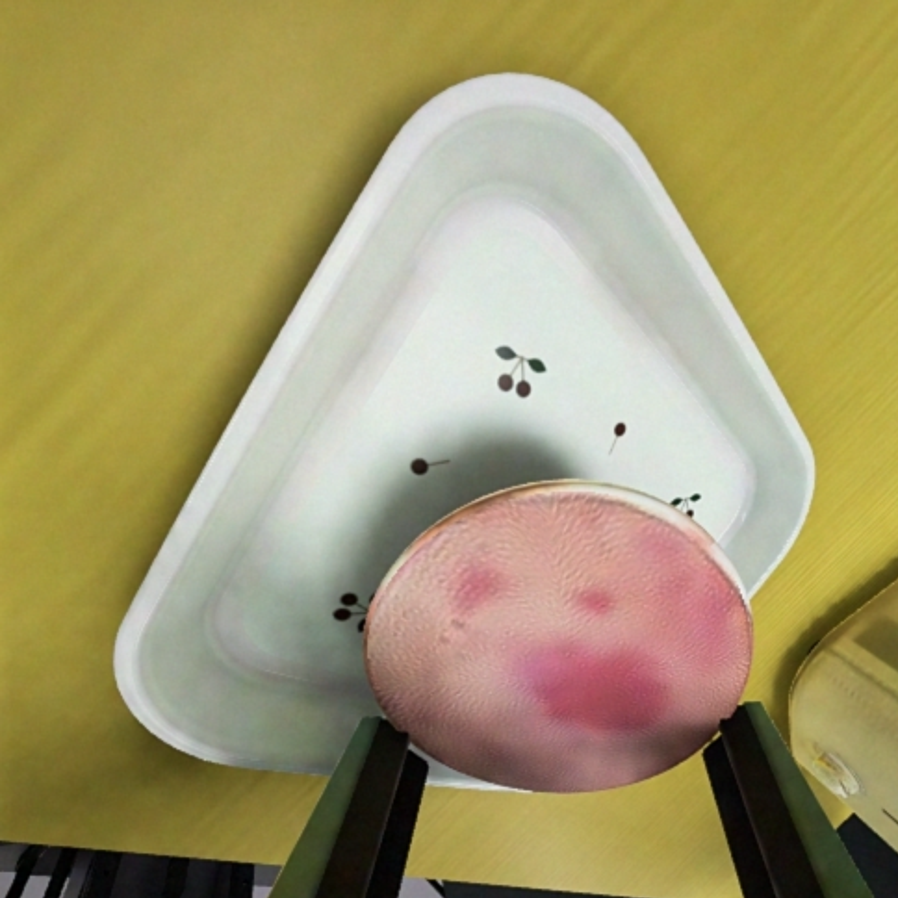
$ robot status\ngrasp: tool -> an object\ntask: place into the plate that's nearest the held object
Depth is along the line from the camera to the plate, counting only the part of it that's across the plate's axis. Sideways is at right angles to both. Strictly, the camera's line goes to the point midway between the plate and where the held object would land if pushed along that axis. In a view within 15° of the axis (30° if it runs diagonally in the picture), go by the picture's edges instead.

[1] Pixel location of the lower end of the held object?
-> (568, 665)
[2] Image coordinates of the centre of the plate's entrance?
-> (567, 581)
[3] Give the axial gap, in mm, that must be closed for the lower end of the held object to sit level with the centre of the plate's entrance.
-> 25 mm
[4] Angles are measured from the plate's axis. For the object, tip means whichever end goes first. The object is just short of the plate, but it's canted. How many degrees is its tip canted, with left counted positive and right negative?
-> -20.0°
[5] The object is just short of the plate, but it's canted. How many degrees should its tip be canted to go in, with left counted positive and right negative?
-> +20.0°
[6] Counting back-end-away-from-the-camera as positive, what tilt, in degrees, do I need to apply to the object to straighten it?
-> 14.6 degrees
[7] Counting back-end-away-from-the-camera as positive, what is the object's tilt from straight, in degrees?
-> -14.6 degrees
